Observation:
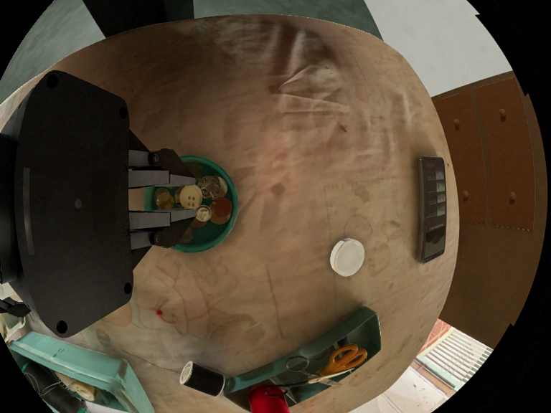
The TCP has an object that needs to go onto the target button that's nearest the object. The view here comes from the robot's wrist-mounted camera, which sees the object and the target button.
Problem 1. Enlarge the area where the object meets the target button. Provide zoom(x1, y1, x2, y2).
zoom(140, 140, 240, 240)
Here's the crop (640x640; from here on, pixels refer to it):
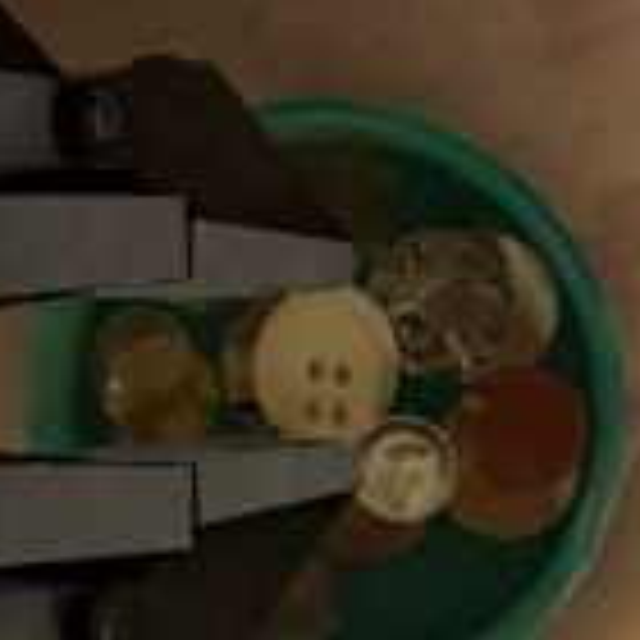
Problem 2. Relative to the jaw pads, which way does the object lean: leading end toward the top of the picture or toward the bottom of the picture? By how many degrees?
Hard to tell from this view: probably between 29 degrees up and 5 degrees down. I'd look again from closer, or from another side.
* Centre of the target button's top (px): (295, 367)
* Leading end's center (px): (330, 367)
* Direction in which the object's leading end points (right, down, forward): [-0.05, -0.05, 1.00]
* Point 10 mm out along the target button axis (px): (283, 369)
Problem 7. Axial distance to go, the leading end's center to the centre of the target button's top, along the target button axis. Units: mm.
Hard to tell when looking along the axis: roughly 11 to 31 mm. A side view would settle it.
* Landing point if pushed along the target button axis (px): (356, 363)
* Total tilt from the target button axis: 12 degrees
